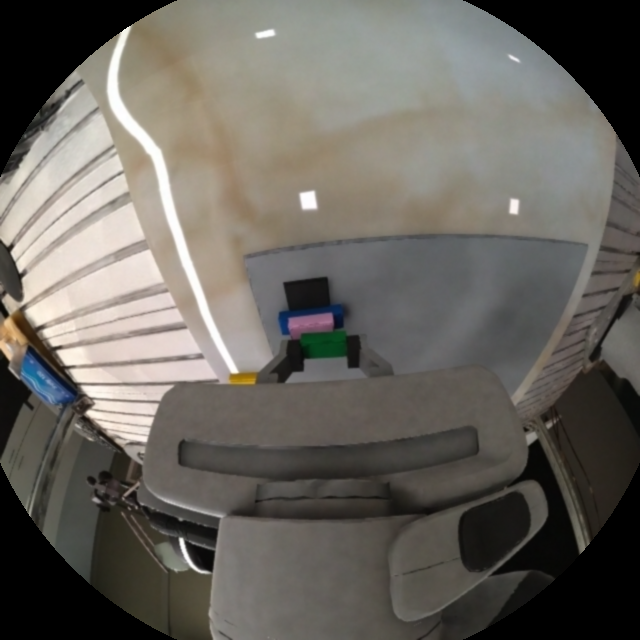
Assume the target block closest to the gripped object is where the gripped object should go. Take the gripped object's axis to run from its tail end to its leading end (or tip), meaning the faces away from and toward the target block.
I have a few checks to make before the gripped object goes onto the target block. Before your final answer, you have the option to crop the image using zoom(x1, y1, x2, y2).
zoom(260, 300, 380, 420)
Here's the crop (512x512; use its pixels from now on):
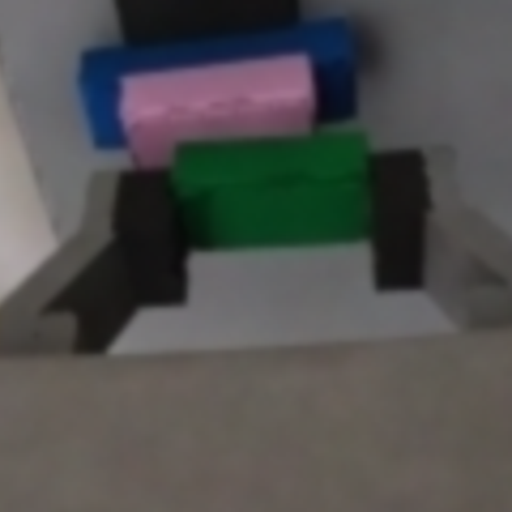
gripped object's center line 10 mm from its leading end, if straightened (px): (278, 213)
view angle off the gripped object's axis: 42°
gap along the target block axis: 1 mm
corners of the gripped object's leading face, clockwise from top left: (174, 141), (367, 130), (367, 200), (185, 210)
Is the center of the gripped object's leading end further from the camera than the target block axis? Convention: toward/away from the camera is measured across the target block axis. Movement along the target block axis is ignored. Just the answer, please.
yes
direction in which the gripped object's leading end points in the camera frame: [0.00, -0.61, 0.80]
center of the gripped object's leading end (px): (273, 172)
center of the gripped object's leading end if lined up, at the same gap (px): (223, 150)
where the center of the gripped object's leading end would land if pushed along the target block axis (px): (273, 166)
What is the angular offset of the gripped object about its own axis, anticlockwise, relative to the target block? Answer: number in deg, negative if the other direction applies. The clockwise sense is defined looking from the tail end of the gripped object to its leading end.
-2
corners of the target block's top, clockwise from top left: (127, 123), (308, 101), (314, 164), (142, 185)
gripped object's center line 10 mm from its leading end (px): (274, 213)
